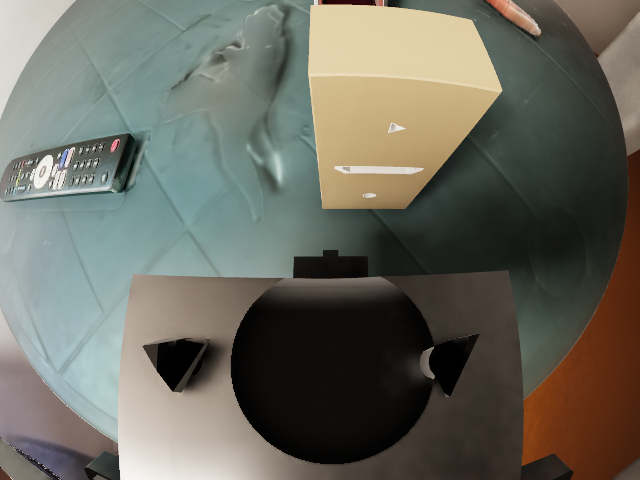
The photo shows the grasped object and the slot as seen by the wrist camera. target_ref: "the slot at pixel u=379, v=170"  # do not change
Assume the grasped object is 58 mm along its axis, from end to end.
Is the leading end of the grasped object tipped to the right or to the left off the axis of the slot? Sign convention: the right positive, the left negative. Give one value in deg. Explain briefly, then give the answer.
Leading end at [330, 250]
10 mm back along its center line: [330, 275]
If it were straight, that would be at [330, 275]
The difference has a component of 0.3 px to the right
At about 2.56 px/mm, that's 0.3 / 2.56 = 0.1 mm
Its tail end leans asin(0.1 / 10) = 1° that way, so its leading end points to the left
Answer: -1

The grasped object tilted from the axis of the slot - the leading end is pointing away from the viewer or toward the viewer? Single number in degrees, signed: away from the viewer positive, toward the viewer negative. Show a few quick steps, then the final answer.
If it were straight, the grasped object would be seen about 82° from end-on
It's seen about 72° from end-on
Its tail end leans 82 - 72 = 10° toward the viewer, so its leading end points away from the viewer
Answer: 10

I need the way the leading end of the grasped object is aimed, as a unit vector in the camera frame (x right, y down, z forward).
[0.01, -0.94, 0.34]

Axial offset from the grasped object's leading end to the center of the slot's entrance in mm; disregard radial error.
32.7 mm

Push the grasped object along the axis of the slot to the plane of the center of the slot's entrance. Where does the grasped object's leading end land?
[330, 173]
